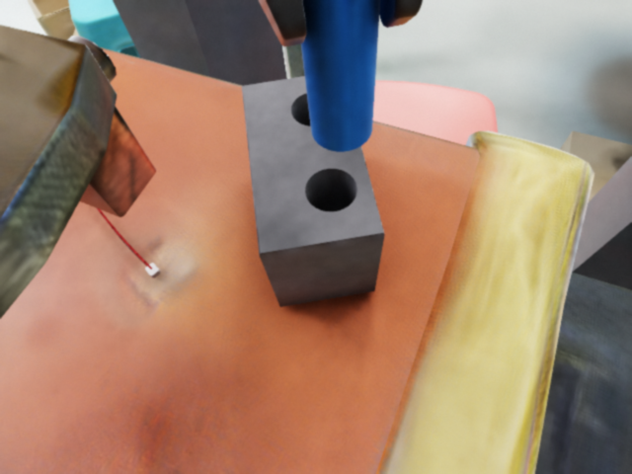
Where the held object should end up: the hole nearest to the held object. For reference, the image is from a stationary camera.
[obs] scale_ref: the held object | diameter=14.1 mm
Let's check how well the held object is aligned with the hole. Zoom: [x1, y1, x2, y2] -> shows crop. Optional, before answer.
[150, 0, 510, 360]
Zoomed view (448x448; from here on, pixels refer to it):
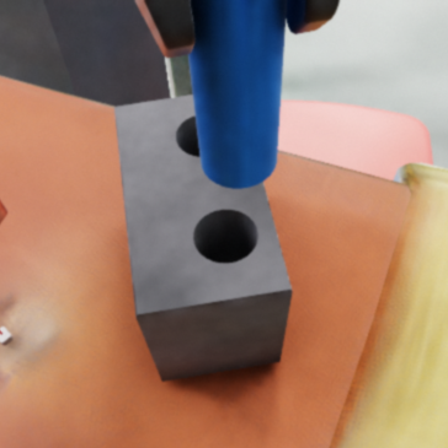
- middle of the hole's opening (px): [225, 235]
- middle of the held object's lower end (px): [238, 162]
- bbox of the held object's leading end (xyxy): [201, 134, 276, 191]
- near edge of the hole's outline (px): [226, 263]
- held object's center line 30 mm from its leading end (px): [234, 12]
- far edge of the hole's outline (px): [225, 209]
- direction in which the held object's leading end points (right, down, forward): [0.07, 0.48, 0.88]
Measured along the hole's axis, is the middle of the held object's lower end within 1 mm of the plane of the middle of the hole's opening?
no
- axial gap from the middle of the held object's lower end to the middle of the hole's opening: 26.0 mm
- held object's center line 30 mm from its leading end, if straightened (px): [237, 14]
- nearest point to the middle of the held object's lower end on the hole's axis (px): [221, 158]
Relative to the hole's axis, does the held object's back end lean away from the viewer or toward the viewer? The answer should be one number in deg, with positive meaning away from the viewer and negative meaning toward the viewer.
1
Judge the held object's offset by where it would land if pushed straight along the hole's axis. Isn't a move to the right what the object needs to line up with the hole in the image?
No
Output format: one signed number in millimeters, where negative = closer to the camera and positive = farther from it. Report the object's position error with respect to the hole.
-1.1
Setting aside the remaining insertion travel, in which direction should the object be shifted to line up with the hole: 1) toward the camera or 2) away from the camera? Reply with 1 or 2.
2
